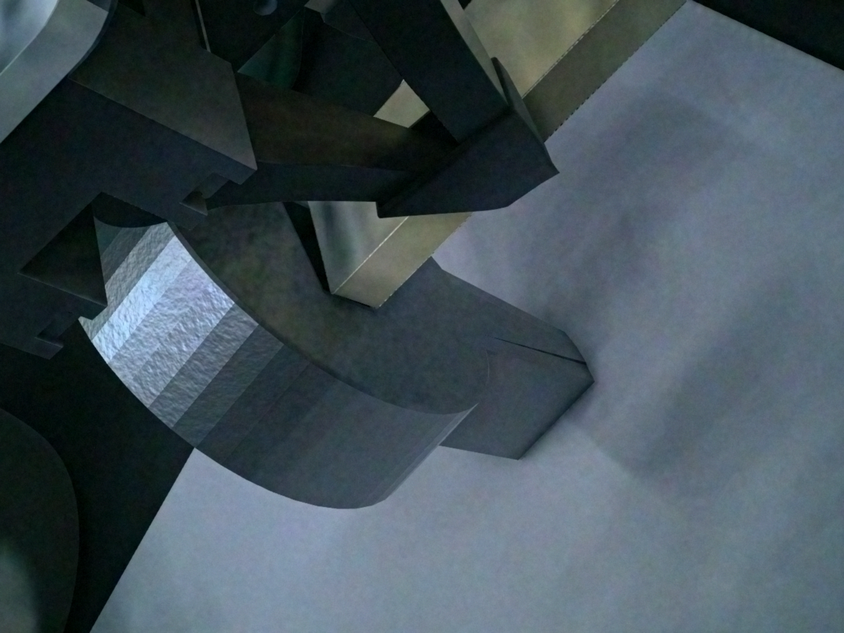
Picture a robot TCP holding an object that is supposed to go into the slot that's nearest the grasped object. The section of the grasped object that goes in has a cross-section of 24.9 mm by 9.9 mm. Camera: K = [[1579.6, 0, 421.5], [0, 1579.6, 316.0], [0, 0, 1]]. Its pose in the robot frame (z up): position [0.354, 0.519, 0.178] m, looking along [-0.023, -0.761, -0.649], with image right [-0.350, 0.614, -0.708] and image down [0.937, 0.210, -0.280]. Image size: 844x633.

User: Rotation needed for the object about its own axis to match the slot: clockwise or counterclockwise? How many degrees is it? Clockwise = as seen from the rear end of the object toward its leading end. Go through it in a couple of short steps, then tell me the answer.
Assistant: Across its leading end, its midline runs from (317, 244) to (361, 259)
Matched to the slot, that would run from (317, 245) to (361, 258)
So it's rolled about 2° clockwise
Final answer: 2 degrees counterclockwise
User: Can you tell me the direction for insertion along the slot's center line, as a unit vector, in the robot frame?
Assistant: [0.85, -0.52, 0.00]
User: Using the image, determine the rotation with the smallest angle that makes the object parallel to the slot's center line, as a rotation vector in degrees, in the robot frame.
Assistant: [-2, -4, 9]
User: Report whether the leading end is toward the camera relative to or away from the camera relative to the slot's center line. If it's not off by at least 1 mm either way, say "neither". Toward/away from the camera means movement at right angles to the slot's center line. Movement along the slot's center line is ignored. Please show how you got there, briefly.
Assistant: Leading end at (339, 252), slot at (324, 251)
Gap along the axis ≈ 2.8 mm
Pushed straight in, it lands at (330, 263)
Its miss has a component of 5.3 px toward the camera
Scale that way ≈ 2.17 px/mm
Offset = 5.3 / 2.17 = 2.4 mm
Final answer: toward
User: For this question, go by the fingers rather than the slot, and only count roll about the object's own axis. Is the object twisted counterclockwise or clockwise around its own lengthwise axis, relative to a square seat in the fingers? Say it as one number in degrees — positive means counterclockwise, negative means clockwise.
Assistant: -2
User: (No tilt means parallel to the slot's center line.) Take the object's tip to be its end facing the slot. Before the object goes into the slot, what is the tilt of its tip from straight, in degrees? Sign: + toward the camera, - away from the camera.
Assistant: -10°
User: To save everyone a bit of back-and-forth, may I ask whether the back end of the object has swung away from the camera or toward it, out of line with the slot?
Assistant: Toward
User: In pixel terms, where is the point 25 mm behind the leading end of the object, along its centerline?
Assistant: (426, 159)
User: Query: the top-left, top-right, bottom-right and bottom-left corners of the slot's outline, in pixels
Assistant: (279, 195), (324, 215), (370, 308), (323, 290)
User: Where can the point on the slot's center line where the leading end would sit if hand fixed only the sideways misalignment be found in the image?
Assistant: (333, 239)
